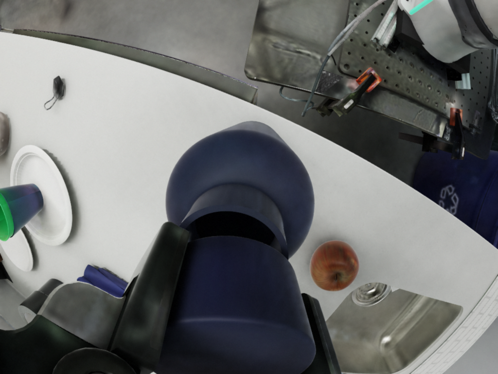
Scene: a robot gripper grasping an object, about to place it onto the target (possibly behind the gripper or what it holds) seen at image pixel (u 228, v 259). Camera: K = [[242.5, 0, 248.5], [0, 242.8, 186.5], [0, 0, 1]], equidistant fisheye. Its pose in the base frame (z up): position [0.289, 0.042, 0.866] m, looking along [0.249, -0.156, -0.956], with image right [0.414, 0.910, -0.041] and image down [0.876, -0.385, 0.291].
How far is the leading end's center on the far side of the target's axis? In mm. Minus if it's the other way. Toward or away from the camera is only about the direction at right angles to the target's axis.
8
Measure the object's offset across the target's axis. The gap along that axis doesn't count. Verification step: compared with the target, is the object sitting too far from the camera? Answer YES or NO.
YES
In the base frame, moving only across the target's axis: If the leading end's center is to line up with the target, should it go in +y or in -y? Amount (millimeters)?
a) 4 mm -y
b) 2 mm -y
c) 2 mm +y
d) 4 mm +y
d
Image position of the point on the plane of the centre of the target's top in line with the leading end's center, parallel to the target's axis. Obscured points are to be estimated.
[228, 279]
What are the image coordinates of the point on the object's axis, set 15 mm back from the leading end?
[225, 330]
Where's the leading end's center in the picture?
[226, 289]
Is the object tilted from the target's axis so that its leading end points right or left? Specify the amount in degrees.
Left, 7 degrees
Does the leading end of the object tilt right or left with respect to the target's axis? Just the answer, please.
Left
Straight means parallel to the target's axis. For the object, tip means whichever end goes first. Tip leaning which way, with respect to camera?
Toward the camera.
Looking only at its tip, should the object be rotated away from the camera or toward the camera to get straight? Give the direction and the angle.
Away from the camera, 6°
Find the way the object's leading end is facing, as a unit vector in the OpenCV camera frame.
[-0.05, -0.40, 0.91]
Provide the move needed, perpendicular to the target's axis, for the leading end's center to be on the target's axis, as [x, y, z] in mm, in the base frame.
[-6.9, 3.6, 0.0]
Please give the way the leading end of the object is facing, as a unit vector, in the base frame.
[-0.15, -0.04, -0.99]
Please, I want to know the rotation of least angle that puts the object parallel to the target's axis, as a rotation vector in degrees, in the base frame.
[2, -8, 0]
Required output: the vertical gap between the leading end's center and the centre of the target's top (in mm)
5 mm
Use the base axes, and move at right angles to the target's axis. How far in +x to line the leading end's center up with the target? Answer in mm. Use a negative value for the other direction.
-7
